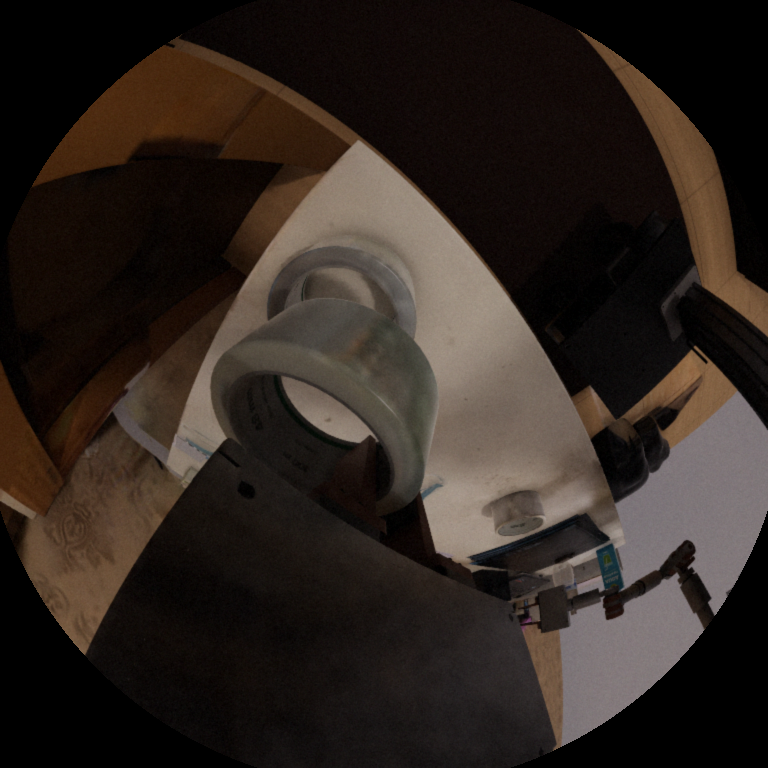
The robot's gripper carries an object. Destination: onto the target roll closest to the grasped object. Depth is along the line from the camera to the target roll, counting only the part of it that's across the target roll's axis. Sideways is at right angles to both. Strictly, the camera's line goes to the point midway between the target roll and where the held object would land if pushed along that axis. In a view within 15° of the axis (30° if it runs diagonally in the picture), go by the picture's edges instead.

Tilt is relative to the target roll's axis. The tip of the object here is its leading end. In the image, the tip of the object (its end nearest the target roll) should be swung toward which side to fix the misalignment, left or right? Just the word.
left

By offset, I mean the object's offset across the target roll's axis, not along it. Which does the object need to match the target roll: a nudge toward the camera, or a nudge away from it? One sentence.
It needs a nudge toward the camera.

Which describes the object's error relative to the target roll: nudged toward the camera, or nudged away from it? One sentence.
It's nudged away from the camera.

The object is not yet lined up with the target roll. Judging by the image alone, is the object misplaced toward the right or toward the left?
Toward the right

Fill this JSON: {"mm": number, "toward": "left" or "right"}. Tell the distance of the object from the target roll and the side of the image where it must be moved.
{"mm": 16, "toward": "left"}

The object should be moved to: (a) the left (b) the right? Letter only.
a
